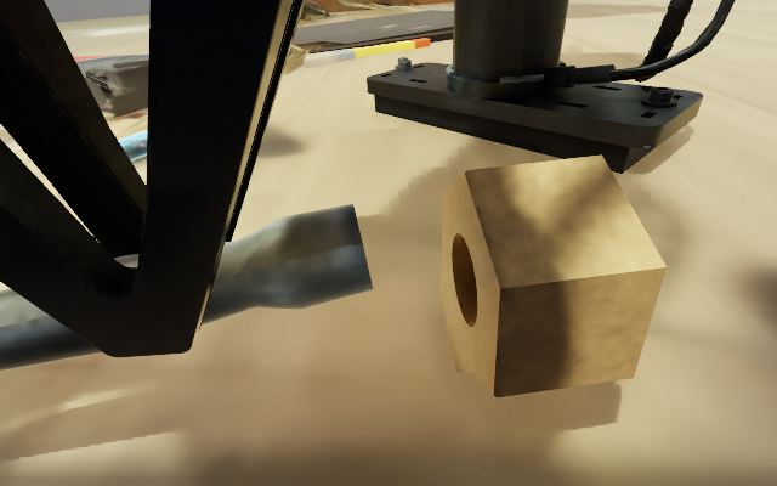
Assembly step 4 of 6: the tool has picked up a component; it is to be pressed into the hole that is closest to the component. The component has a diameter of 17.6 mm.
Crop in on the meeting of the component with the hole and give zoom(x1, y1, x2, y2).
zoom(200, 0, 620, 420)
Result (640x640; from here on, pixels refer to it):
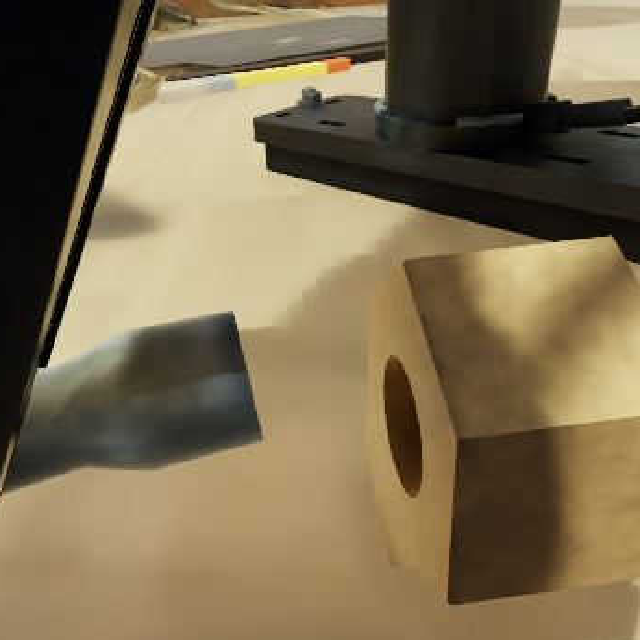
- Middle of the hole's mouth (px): (400, 425)
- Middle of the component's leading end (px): (248, 375)
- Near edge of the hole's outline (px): (420, 427)
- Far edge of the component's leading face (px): (248, 379)
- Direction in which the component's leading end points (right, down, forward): [0.97, -0.23, 0.07]
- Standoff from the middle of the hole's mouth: 19.6 mm
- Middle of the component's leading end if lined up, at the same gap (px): (256, 444)
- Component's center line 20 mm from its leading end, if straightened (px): (87, 395)
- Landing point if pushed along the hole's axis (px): (401, 357)
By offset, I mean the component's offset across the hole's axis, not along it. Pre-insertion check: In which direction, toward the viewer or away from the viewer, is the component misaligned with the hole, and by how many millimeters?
Toward the viewer, 5.4 mm
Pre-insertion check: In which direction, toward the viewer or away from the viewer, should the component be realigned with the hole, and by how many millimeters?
Away from the viewer, 5.4 mm
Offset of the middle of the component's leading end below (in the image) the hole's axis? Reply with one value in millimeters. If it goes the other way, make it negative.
-8.9
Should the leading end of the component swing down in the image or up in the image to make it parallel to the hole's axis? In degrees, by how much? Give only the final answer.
Down, 6°
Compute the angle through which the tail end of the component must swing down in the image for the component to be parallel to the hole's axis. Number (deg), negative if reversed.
-6
